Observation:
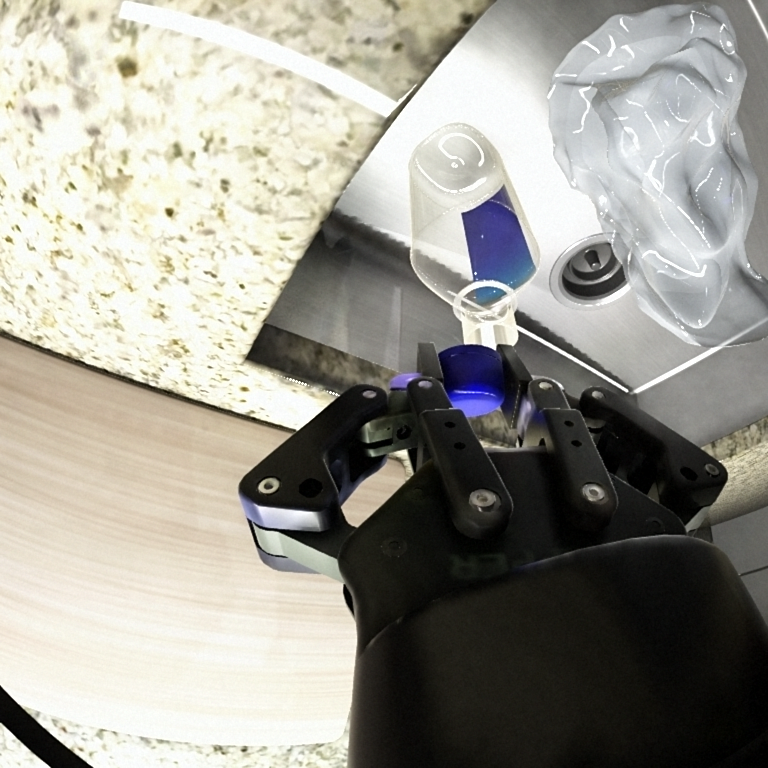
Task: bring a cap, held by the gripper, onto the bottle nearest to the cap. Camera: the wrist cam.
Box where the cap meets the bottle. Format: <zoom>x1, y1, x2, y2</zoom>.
<zoom>370, 310, 550, 490</zoom>
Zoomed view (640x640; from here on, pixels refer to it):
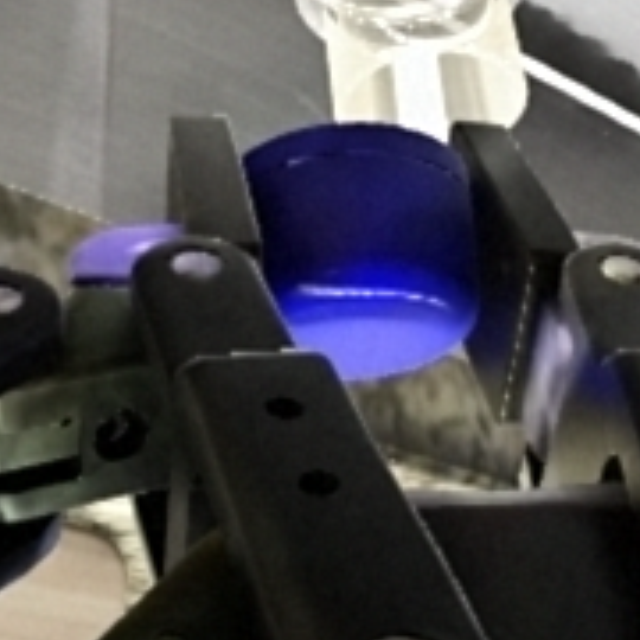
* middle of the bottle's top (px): [431, 104]
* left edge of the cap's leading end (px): [220, 201]
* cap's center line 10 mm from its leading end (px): [350, 262]
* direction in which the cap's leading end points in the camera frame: [0.02, -0.89, 0.45]
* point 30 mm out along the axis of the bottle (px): [460, 309]
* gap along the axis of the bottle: 15.2 mm
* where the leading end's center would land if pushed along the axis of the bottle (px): [333, 86]
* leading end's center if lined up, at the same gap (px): [445, 203]
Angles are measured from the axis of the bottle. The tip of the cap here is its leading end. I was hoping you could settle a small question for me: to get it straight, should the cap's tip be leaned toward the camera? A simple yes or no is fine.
No
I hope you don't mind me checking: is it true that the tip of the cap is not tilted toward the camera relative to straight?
No
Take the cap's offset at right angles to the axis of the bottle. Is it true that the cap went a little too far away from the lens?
No
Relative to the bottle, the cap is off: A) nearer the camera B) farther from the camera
A
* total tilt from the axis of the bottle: 4°
